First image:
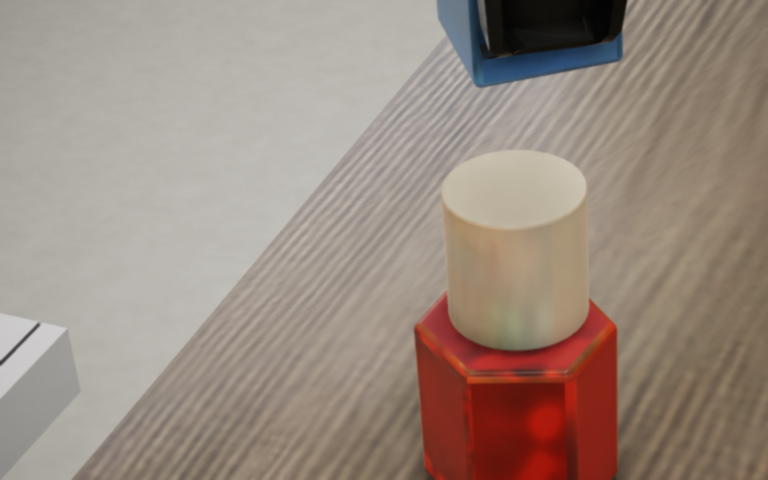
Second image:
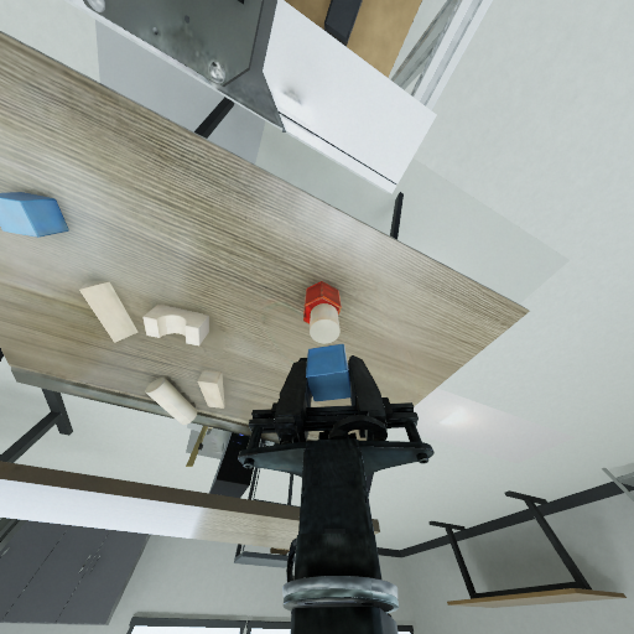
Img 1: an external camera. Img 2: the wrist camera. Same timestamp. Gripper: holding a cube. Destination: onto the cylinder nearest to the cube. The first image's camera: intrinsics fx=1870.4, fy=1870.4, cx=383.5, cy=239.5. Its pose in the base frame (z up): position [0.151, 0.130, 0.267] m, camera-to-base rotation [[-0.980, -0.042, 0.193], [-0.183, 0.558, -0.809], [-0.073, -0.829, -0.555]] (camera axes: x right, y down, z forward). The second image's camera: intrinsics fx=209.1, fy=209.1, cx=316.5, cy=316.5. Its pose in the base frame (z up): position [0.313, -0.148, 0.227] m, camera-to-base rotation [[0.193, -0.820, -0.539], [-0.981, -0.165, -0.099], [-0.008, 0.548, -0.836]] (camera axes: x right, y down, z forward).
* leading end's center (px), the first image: x=528, y=40
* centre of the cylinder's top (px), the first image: x=513, y=186
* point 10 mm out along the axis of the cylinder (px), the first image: x=511, y=142
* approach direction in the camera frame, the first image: [0.07, 0.83, 0.56]
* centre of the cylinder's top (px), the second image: x=324, y=332
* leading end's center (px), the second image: x=328, y=358
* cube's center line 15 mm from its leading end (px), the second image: x=329, y=372
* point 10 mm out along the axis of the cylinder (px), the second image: x=325, y=339
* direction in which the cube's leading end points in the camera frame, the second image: [0.02, -0.54, 0.84]
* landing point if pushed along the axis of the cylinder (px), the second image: x=327, y=335
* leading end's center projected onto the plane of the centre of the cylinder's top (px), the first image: x=533, y=177
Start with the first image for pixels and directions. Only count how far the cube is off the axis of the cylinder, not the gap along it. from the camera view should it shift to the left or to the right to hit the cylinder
to the left
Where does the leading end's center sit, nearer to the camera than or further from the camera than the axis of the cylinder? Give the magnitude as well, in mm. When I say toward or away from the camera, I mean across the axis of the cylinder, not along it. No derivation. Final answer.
2.9 mm further
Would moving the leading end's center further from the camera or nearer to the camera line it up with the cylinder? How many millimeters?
2.9 mm nearer
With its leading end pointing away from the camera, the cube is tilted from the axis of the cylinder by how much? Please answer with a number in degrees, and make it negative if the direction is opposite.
0.7
